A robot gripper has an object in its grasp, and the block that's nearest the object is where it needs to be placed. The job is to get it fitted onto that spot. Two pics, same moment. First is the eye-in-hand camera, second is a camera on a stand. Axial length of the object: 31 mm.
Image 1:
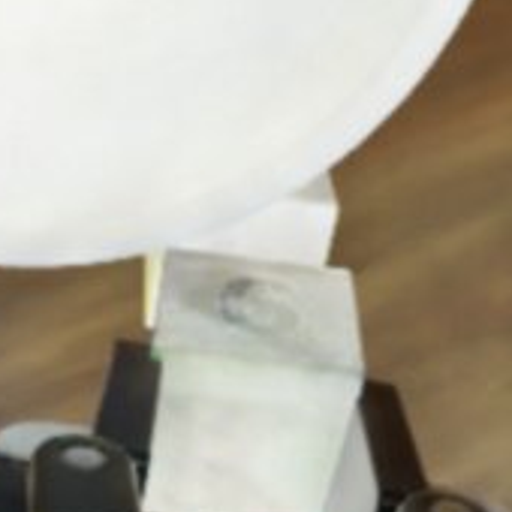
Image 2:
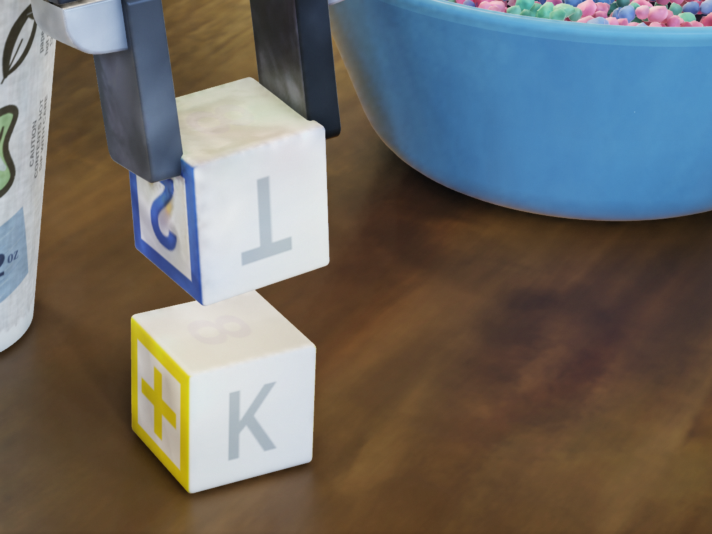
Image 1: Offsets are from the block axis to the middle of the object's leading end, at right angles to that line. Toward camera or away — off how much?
3 mm away from the camera.
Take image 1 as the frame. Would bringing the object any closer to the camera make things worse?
No
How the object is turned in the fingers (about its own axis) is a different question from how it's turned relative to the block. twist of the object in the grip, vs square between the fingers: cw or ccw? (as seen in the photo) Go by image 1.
ccw
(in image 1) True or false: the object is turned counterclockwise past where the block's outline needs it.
True
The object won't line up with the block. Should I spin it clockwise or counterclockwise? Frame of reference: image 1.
Spin it 3° clockwise.
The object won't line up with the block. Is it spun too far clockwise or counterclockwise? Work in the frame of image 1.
It's spun 3° too far counterclockwise.
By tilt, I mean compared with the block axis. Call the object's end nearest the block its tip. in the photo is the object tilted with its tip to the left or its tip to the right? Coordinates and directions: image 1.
right
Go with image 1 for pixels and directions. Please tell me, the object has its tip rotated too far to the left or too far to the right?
Too far to the right.
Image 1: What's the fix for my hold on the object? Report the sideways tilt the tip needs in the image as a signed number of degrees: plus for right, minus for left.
-4°
